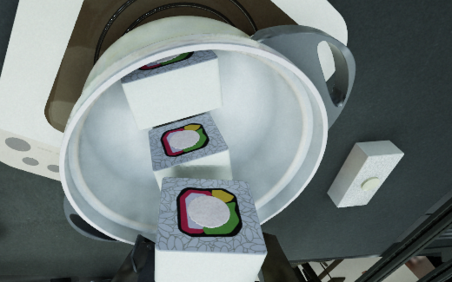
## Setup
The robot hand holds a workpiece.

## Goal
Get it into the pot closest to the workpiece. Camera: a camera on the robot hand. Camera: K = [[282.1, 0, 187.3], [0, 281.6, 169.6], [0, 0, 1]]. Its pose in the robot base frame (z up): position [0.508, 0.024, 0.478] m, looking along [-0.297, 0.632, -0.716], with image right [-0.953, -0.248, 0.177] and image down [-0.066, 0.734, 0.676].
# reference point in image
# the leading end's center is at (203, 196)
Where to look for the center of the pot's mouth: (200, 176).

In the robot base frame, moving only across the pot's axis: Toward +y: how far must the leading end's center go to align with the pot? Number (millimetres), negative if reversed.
-7.3
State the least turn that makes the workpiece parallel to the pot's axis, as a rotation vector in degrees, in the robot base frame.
[-1, -10, 0]
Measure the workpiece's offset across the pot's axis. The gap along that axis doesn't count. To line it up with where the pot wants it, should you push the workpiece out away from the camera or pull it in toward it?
Pull in
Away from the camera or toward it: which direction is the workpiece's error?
Away from the camera.
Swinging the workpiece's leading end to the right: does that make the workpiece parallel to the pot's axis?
No
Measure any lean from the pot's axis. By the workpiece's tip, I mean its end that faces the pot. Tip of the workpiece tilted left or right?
Right
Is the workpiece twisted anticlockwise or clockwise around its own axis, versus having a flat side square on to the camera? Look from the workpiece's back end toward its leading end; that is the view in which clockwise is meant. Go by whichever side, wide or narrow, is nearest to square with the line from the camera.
Clockwise
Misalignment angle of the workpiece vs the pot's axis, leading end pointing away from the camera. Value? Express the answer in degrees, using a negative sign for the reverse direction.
6
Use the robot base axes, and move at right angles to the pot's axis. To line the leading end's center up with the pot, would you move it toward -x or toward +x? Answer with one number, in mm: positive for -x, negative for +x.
-2.3
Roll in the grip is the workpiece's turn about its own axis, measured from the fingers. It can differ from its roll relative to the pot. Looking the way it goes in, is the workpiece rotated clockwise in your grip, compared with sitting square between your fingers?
Yes
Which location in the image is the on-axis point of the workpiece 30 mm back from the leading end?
(207, 254)
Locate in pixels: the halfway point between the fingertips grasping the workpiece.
(205, 237)
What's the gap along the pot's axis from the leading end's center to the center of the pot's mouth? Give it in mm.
4.6 mm
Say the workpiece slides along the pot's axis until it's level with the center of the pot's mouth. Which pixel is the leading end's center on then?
(200, 188)
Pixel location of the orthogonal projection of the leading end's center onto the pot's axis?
(202, 184)
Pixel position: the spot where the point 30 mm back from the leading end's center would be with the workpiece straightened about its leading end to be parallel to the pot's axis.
(220, 255)
